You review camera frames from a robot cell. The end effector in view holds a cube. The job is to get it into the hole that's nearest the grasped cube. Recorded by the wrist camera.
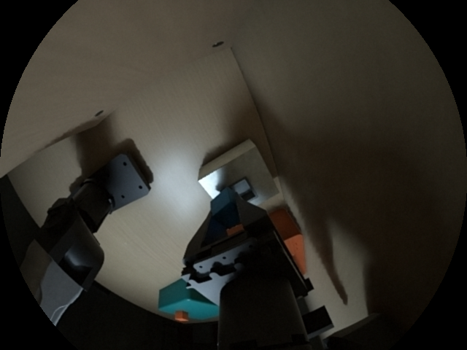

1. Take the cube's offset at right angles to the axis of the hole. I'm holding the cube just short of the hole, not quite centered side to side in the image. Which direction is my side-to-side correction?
Rightward.
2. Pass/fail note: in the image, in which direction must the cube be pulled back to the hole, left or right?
Right
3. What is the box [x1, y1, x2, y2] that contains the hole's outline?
[222, 179, 255, 207]
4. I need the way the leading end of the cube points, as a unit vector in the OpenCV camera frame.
[-0.14, -0.46, 0.87]
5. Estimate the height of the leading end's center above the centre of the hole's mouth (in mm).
15 mm
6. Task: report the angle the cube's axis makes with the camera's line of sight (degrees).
37°
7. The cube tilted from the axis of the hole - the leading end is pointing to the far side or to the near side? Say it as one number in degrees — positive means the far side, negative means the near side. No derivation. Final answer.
-1
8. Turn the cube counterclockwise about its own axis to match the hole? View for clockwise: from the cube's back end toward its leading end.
no
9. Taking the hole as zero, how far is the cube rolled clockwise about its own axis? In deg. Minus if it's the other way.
-14
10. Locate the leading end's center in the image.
(226, 200)
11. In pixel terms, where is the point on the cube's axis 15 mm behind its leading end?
(228, 208)
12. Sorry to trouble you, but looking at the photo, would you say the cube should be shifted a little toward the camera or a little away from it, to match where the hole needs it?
away
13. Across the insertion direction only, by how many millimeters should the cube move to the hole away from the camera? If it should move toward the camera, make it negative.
+5 mm
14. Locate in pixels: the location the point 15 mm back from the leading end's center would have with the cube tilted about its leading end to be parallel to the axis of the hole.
(228, 208)
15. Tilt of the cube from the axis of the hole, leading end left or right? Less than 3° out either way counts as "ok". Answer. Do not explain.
ok
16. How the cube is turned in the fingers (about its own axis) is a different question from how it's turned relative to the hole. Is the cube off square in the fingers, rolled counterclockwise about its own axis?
yes
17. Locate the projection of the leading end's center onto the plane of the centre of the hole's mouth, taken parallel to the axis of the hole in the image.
(225, 193)
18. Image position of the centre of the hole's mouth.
(239, 194)
